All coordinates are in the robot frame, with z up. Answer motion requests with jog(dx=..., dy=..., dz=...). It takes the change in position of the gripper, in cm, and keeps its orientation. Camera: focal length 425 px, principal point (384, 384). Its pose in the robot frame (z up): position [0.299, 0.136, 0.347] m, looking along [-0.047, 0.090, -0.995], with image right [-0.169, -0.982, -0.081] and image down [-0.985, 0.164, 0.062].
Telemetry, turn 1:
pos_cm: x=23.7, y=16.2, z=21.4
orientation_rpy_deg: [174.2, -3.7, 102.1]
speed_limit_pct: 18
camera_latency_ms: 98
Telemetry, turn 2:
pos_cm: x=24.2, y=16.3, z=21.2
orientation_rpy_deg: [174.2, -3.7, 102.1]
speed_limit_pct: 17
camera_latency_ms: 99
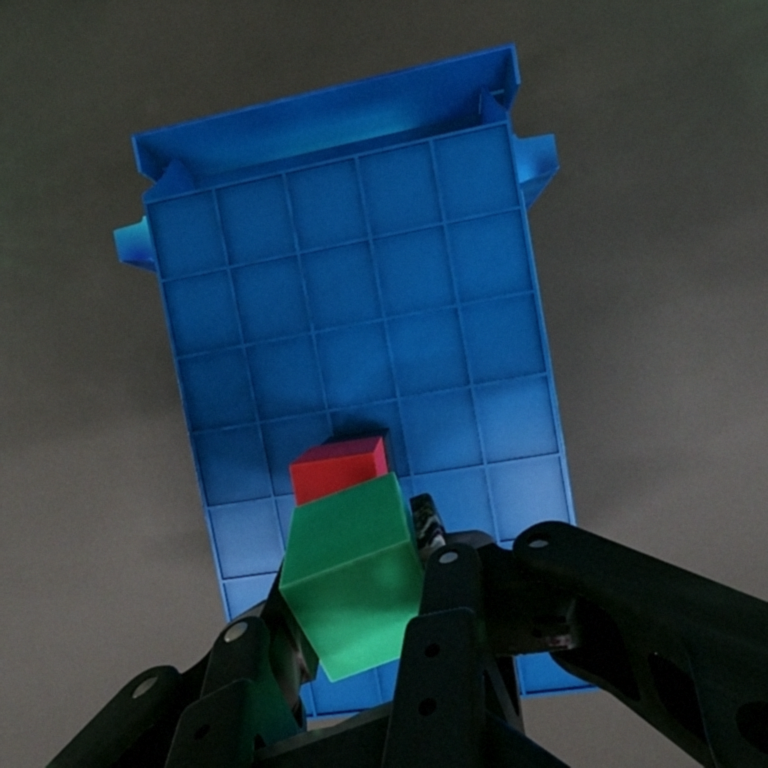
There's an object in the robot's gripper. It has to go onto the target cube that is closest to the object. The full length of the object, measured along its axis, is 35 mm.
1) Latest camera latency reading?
99 ms

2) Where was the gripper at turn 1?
x=23.7, y=16.2, z=21.4
